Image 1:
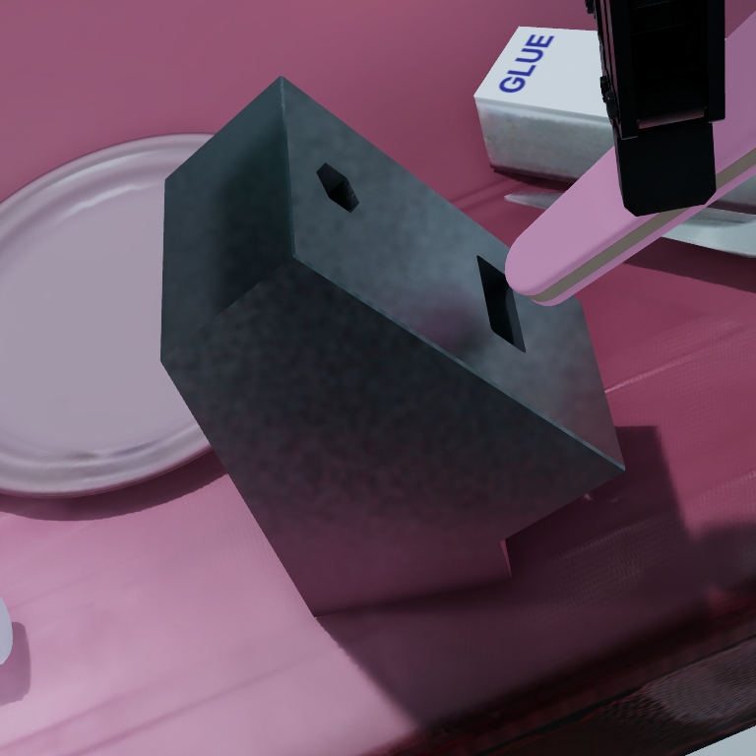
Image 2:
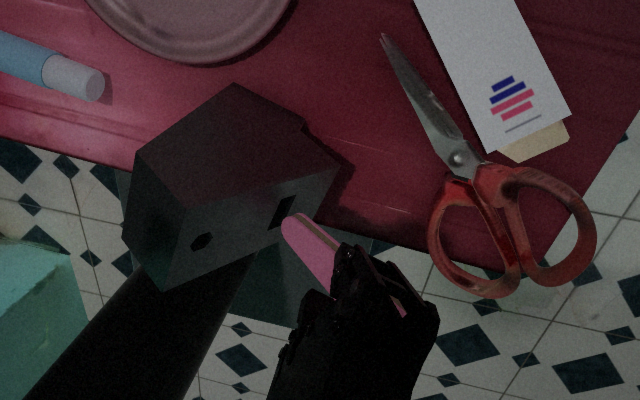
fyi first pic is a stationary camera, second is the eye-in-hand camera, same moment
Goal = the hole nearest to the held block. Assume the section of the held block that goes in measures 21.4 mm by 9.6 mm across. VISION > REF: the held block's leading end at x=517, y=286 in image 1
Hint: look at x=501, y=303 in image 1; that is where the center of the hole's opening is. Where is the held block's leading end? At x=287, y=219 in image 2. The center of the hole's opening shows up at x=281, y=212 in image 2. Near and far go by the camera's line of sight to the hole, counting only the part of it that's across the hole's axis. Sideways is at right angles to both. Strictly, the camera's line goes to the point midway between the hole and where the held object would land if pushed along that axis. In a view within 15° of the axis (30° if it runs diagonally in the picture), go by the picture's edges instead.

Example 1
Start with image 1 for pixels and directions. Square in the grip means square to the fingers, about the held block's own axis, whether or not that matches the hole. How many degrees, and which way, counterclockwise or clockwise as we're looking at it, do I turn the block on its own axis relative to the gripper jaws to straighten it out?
17.2 degrees clockwise
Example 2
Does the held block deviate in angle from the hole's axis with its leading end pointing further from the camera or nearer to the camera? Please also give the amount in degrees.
1.1° further
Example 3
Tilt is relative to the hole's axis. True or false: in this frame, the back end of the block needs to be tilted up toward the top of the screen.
False
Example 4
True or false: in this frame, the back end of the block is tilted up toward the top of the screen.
True
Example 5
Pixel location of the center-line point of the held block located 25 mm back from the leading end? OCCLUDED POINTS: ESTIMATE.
x=601, y=220
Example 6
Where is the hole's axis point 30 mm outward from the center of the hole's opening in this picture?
x=605, y=231
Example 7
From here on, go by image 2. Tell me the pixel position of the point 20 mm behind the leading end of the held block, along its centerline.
x=311, y=243
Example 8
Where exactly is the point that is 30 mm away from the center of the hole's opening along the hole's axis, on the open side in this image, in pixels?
x=318, y=249
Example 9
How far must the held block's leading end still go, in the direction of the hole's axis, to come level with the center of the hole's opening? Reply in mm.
5.9 mm
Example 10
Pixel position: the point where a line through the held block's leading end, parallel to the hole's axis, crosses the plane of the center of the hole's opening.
x=280, y=212
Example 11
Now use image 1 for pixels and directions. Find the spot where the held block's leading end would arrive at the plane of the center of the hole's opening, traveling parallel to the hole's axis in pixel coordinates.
x=498, y=300
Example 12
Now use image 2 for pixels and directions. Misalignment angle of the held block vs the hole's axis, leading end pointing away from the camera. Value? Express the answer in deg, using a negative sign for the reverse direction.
3.6
